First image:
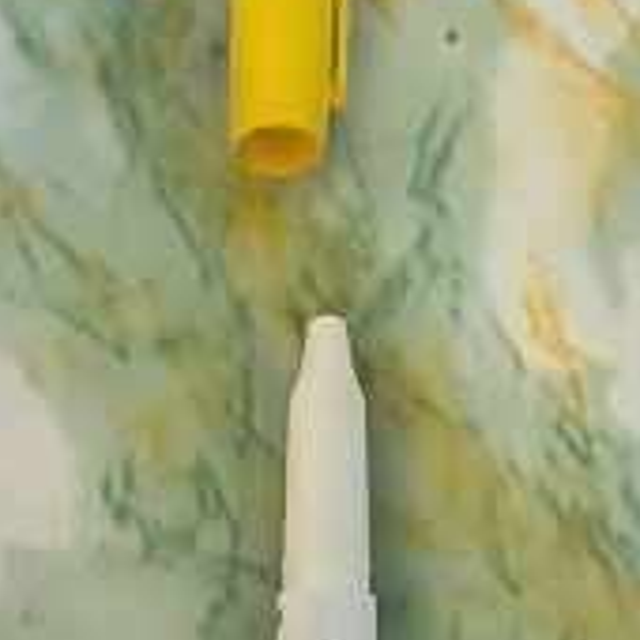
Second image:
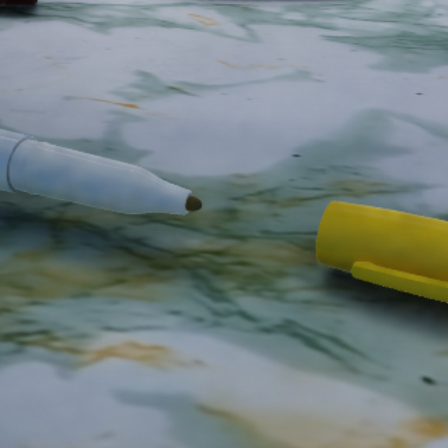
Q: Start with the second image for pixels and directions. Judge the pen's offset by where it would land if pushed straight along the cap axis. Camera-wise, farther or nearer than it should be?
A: Nearer
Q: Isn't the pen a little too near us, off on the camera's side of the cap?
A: Yes
